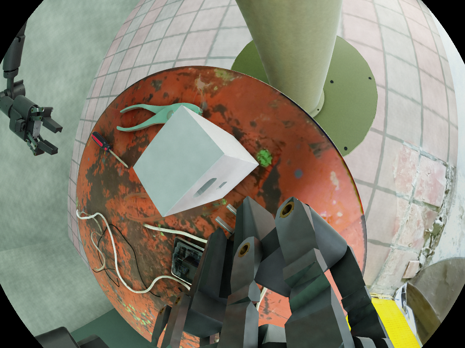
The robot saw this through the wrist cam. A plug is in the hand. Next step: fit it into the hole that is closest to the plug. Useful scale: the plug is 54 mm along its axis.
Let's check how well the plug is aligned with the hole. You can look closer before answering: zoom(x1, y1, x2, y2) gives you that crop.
zoom(150, 140, 250, 240)
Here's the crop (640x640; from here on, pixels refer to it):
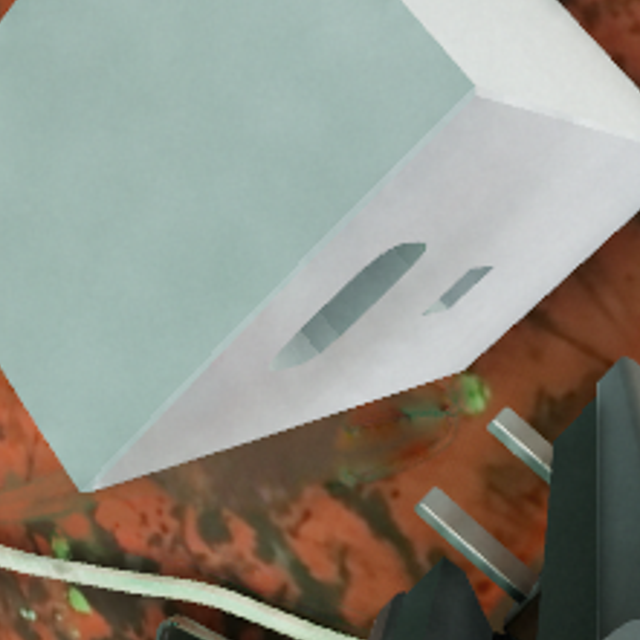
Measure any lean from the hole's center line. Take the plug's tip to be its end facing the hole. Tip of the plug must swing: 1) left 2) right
2
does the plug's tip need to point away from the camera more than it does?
yes
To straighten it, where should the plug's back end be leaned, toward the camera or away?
It should be leaned toward the camera.
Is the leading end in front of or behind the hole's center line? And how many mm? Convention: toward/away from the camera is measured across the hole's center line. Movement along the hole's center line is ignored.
0 mm
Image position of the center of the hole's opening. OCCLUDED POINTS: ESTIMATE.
[347, 307]
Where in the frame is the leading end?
[459, 457]
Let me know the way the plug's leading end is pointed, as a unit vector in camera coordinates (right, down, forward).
[-0.75, -0.65, 0.12]
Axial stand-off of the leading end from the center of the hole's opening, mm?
21 mm
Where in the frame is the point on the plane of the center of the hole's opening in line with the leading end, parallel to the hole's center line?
[343, 311]
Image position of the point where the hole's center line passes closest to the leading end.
[463, 454]
